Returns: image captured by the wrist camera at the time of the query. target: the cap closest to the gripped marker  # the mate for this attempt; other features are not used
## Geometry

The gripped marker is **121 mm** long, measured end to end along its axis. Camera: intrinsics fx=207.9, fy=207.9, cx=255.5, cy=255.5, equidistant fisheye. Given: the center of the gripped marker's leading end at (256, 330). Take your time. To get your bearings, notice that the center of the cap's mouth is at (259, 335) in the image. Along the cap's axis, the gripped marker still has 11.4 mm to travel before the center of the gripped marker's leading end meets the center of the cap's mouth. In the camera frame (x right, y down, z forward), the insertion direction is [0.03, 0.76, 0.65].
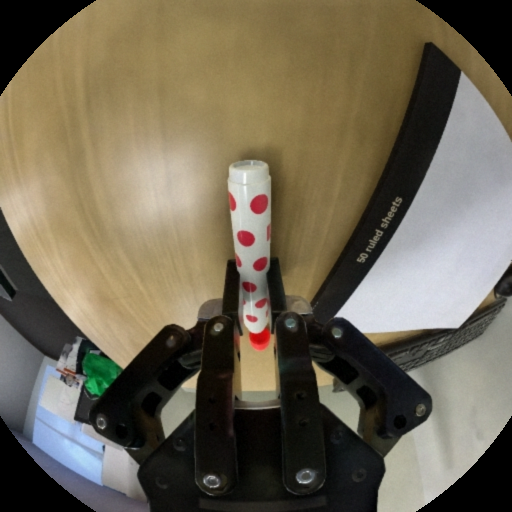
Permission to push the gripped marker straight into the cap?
Not yet. Move the gripped marker 2.4 mm right and 1.9 mm to the far side. Then slide it straight in.
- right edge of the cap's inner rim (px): (268, 334)
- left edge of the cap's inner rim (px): (251, 335)
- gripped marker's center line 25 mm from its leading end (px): (255, 313)
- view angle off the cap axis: 28°
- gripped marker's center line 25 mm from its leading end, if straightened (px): (255, 312)
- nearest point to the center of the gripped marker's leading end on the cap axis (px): (259, 328)
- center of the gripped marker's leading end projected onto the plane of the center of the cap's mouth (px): (256, 337)
